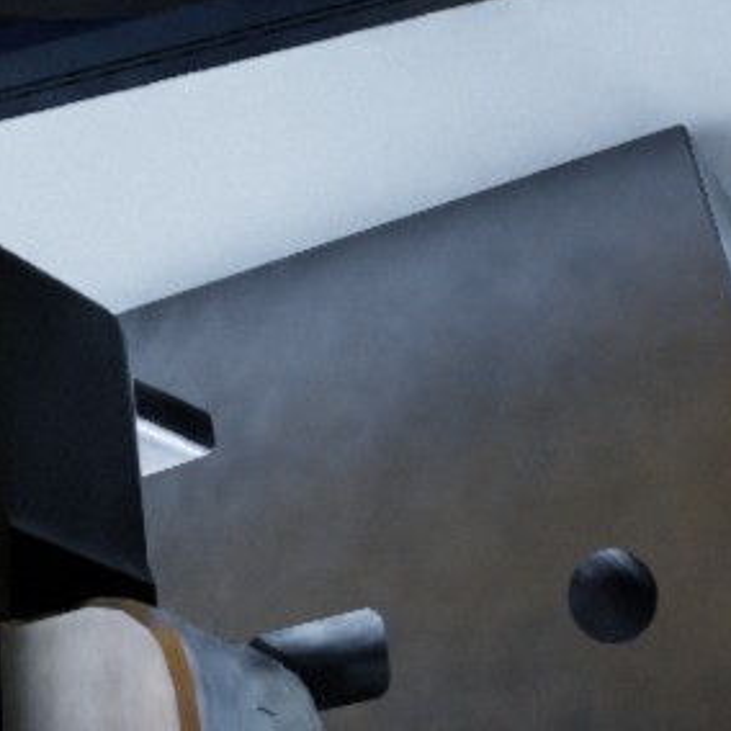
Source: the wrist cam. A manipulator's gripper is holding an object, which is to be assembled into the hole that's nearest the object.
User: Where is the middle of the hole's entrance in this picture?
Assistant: [316, 666]
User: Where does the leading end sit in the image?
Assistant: [165, 449]
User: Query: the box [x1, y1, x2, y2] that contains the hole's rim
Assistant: [244, 605, 393, 727]
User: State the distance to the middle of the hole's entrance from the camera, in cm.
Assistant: 17.5 cm
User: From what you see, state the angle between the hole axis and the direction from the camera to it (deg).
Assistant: 31°
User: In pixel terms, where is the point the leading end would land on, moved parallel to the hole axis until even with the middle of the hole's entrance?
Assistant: [320, 563]
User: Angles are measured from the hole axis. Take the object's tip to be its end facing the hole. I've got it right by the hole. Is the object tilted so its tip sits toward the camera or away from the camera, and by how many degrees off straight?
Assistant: Tip away from the camera, 4°
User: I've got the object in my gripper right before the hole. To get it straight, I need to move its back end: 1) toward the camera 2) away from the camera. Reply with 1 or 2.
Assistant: 2
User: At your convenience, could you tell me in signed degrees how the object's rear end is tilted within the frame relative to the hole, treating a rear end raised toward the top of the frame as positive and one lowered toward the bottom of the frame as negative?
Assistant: -7°
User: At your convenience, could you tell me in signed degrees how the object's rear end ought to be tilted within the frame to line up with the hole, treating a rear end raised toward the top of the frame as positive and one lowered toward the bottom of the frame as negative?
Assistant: +7°
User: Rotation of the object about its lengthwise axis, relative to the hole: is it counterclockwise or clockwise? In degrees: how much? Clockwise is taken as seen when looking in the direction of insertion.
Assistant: counterclockwise, 1°
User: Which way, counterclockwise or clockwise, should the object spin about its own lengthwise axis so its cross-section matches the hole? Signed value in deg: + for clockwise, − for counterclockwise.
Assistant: 1
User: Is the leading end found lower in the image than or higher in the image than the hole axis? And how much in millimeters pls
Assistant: higher, 8.0 mm
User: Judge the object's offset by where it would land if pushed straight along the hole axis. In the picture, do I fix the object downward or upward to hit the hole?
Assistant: Fix it downward in the picture.
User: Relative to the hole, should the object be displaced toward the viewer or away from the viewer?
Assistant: Toward the viewer
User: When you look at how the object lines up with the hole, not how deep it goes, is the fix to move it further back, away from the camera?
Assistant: No
